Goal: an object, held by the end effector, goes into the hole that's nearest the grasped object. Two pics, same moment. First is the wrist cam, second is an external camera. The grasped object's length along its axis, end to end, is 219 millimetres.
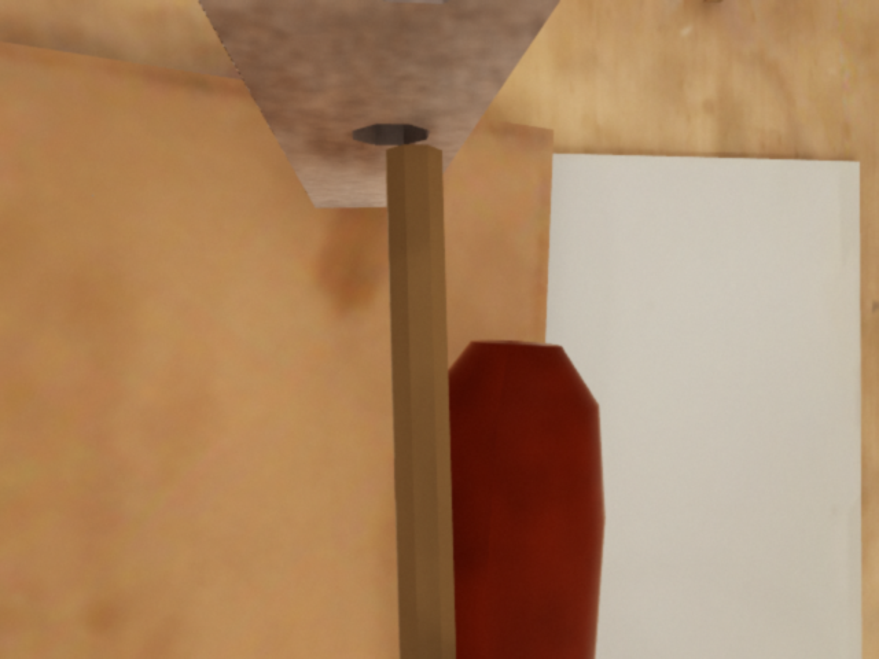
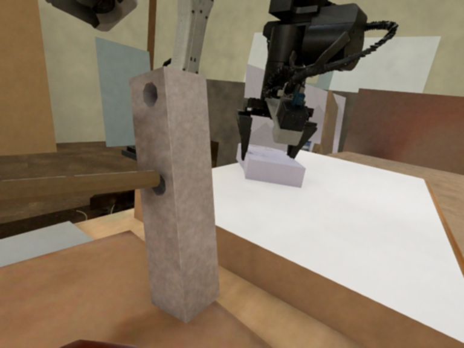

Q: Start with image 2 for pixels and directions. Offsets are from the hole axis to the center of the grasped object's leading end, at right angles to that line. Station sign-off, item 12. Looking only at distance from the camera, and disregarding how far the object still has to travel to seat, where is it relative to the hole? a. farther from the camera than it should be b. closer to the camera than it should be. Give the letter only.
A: b
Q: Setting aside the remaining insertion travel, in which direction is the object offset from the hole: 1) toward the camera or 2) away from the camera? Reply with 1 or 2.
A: 1
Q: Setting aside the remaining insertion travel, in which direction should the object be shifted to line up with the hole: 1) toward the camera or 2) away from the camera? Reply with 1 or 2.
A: 2
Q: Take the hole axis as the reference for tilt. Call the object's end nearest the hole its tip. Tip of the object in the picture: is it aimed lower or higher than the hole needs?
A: lower
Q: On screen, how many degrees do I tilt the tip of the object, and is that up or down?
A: 4°, up
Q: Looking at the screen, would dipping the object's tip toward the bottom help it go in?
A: No
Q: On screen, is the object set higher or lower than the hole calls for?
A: higher
